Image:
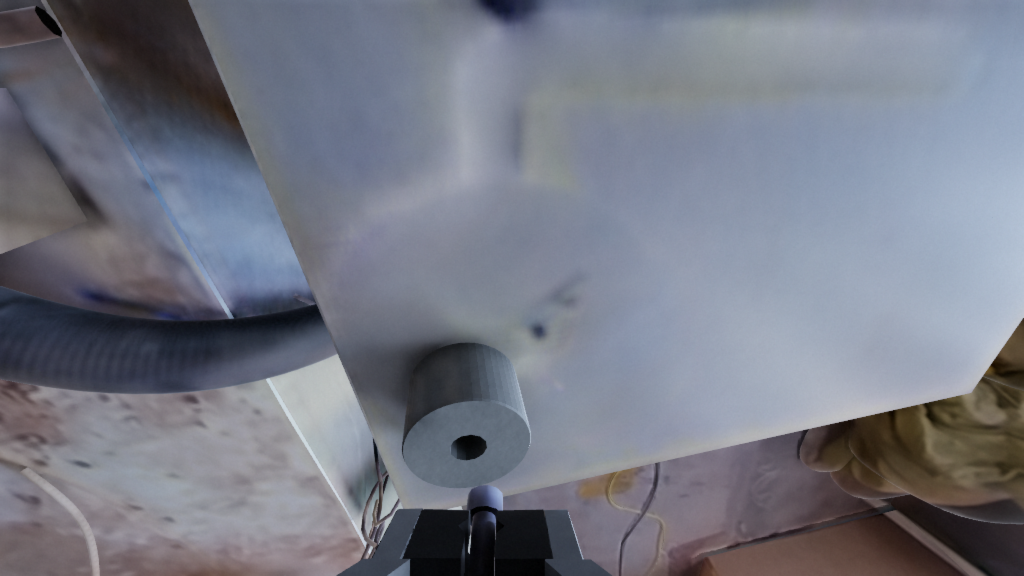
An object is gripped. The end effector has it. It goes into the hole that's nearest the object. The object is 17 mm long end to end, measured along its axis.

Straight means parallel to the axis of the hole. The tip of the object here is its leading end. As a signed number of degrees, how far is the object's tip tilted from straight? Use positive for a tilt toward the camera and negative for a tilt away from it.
-3°
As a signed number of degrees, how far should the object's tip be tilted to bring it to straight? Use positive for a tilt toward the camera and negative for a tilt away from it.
+3°
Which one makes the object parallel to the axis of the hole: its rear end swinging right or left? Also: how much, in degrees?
right, 9 degrees
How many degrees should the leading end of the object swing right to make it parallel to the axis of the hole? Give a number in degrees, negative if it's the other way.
-9
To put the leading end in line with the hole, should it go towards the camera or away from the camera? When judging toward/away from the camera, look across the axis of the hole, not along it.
away
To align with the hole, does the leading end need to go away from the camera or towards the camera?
away
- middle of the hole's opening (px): [468, 447]
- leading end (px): [485, 496]
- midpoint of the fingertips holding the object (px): [483, 540]
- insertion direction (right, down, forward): [-0.16, -0.47, 0.87]
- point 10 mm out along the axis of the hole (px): [470, 482]
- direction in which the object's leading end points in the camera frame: [-0.01, -0.43, 0.90]
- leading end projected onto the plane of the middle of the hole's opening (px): [479, 440]
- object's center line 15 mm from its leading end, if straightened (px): [493, 571]
